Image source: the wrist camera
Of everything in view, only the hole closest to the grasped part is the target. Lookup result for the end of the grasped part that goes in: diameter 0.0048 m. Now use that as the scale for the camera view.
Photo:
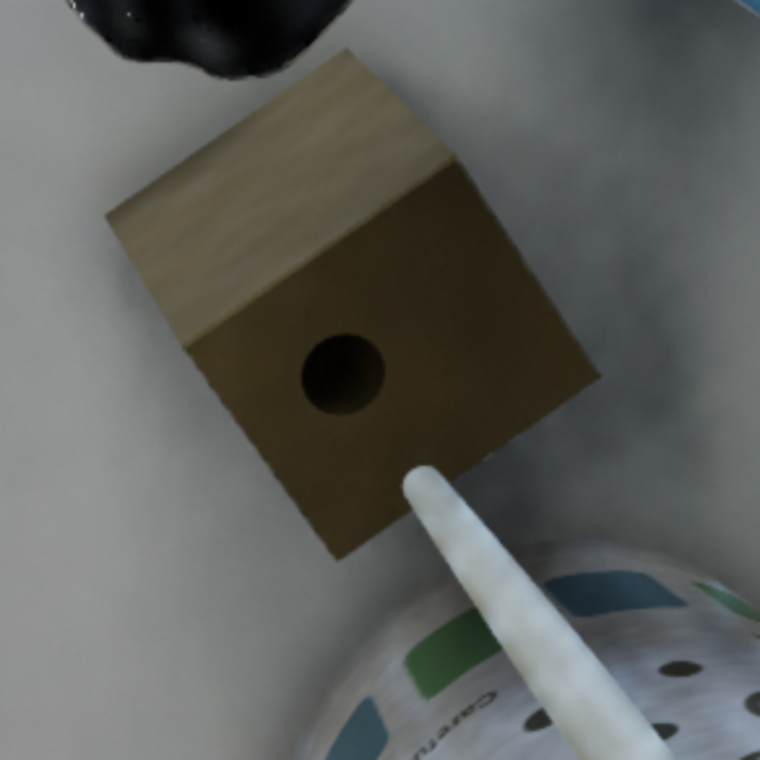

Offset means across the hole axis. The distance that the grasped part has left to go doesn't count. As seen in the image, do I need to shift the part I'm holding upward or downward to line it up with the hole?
upward
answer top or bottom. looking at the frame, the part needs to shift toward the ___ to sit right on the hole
top
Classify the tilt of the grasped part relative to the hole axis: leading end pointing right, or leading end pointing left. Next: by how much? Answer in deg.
0°
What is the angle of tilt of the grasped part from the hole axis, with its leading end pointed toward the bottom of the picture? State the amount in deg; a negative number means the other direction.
0
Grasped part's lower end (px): (421, 483)
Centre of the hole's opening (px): (343, 374)
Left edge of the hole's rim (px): (301, 378)
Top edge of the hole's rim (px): (342, 333)
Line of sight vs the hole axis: 22°
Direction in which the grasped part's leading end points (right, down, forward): [-0.28, -0.29, 0.92]
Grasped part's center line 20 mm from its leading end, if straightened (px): (486, 574)
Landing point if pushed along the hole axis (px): (352, 388)
